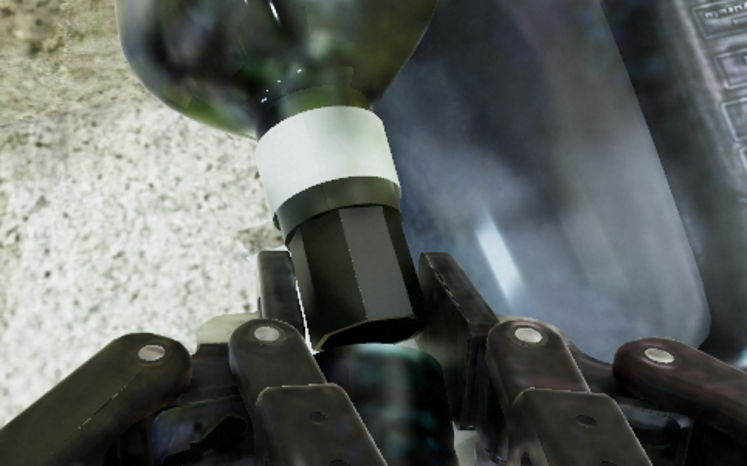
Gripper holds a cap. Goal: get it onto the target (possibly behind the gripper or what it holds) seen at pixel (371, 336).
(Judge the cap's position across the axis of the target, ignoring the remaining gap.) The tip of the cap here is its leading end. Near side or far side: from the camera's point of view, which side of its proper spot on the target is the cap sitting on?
Near side
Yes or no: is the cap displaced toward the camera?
Yes
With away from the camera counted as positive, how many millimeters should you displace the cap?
4.7 mm
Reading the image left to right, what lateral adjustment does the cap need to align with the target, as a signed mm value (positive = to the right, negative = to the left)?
+3.5 mm
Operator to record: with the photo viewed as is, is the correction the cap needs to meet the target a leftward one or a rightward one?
Rightward
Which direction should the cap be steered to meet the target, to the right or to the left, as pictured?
It should be steered to the right.
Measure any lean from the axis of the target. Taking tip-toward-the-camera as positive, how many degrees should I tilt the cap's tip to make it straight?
12 degrees
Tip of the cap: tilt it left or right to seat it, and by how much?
Left by 8°
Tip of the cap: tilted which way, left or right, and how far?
8° to the right
